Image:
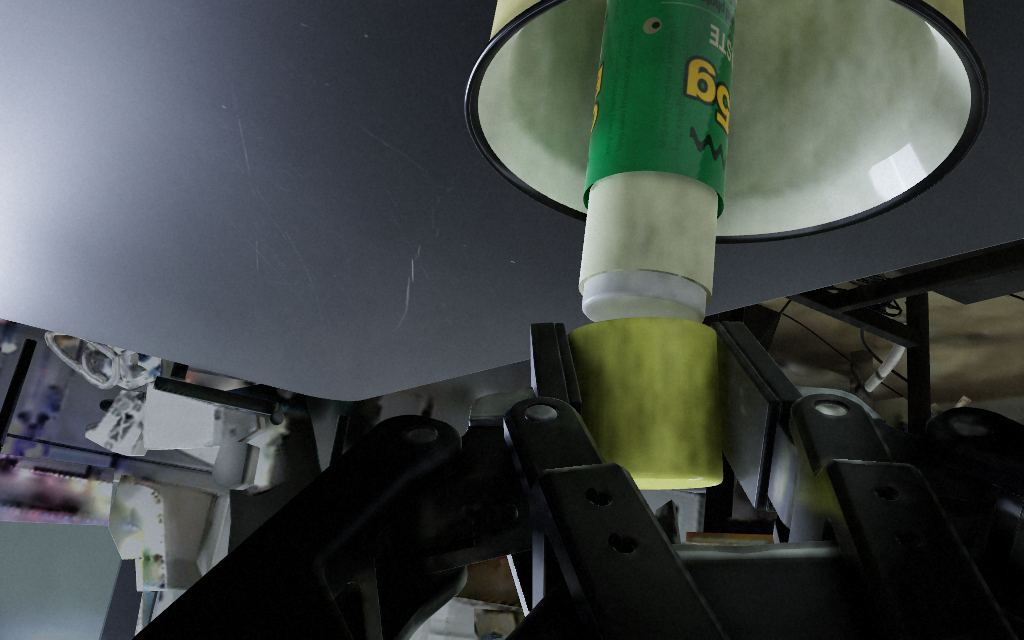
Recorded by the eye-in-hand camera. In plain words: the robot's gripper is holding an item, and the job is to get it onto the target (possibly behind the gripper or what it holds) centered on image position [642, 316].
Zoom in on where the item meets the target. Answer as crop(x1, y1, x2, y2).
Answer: crop(490, 250, 760, 520)
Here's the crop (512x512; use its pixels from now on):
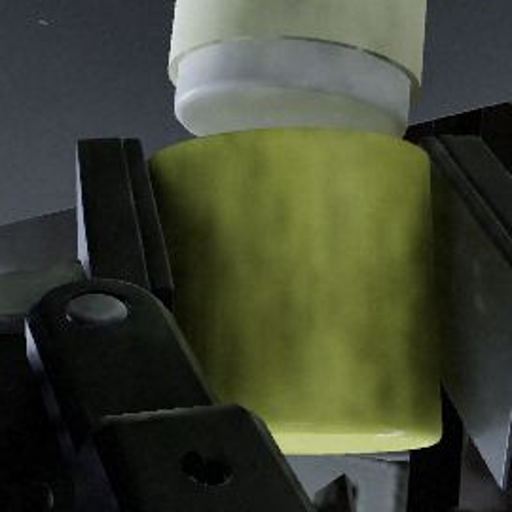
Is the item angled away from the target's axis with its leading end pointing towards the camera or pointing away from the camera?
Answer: towards
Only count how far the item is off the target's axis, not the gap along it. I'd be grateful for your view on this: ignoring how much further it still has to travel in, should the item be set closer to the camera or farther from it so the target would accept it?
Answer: closer
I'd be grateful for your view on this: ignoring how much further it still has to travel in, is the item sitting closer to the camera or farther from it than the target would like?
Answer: farther
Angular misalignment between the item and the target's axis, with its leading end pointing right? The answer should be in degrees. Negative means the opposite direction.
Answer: -7
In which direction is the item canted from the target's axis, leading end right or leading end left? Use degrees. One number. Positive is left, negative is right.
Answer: 7
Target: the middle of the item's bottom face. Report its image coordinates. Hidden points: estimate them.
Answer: x=285, y=164
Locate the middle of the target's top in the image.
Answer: x=288, y=126
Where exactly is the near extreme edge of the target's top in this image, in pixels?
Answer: x=292, y=86
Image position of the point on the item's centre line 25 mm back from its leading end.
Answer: x=292, y=398
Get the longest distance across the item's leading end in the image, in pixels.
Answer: 283 px
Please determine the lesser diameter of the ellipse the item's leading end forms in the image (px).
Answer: 70 px
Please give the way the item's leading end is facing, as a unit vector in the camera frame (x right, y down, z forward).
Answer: [0.01, -0.96, 0.27]
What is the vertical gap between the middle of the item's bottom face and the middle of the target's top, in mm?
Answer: 3.5 mm
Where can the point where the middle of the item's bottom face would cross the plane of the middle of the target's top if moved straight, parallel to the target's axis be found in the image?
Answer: x=288, y=134
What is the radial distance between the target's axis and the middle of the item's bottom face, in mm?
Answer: 2.4 mm
